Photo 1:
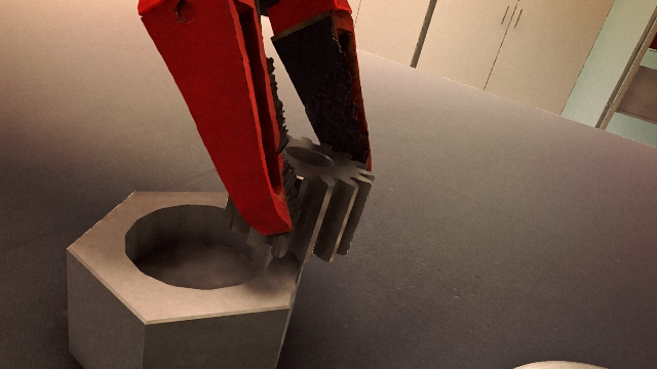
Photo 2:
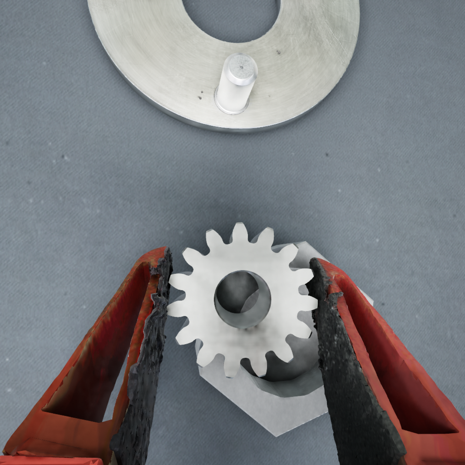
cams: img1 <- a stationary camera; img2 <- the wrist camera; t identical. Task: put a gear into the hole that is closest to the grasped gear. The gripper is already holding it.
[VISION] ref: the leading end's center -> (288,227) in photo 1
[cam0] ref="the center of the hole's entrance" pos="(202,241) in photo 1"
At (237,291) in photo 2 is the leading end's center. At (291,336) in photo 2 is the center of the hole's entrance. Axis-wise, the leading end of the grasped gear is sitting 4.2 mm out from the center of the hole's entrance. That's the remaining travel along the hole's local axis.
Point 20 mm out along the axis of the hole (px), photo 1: (210,184)
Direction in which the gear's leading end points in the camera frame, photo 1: [-0.29, 0.90, 0.33]
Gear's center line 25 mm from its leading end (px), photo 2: (242,299)
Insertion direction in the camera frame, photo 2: [-0.16, 0.08, 0.98]
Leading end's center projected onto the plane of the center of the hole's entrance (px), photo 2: (235,290)
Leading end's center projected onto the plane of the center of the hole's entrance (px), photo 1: (286,237)
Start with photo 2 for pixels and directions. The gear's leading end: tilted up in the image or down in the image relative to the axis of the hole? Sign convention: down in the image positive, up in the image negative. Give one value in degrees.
1
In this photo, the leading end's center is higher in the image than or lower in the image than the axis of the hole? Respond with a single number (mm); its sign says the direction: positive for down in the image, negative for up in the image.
-17.3
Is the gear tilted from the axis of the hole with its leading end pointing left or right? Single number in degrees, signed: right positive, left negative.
7
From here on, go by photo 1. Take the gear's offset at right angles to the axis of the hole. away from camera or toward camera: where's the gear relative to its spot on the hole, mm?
away from camera, 9.5 mm
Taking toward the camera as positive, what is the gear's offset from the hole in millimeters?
-9.5 mm
